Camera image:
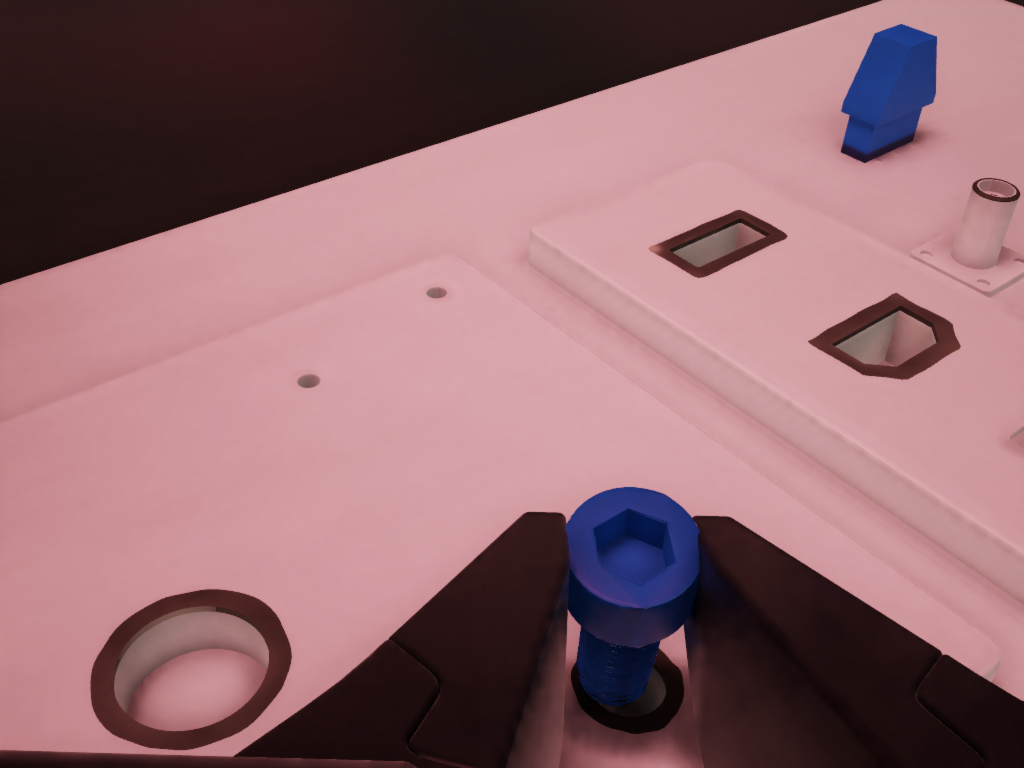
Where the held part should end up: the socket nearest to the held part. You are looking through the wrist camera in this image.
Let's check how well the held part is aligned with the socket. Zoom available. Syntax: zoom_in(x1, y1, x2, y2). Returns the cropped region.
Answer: zoom_in(410, 370, 800, 760)
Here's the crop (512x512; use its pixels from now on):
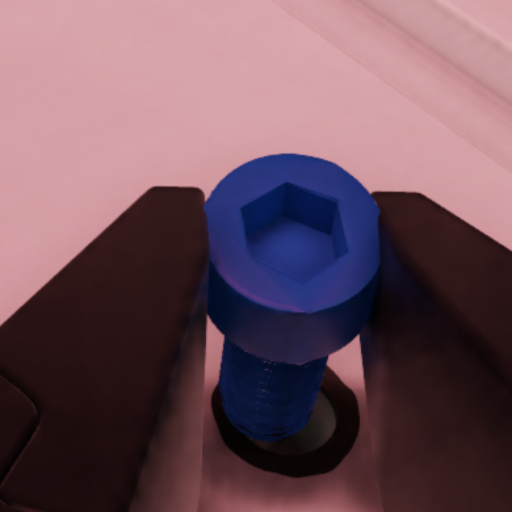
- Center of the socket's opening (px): [285, 411]
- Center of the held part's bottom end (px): [266, 394]
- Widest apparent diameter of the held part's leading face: 100 px
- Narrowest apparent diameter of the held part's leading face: 90 px
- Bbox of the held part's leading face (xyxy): [217, 349, 315, 441]
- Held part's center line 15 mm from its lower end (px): [279, 315]
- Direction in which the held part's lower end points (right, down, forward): [0.00, 0.61, 0.79]
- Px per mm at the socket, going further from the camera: 9.6
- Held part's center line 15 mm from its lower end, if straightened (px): [283, 275]
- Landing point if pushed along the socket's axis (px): [264, 410]
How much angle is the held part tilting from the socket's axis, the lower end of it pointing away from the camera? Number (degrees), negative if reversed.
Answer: 14
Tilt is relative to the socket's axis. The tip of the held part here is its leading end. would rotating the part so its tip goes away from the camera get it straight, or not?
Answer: no
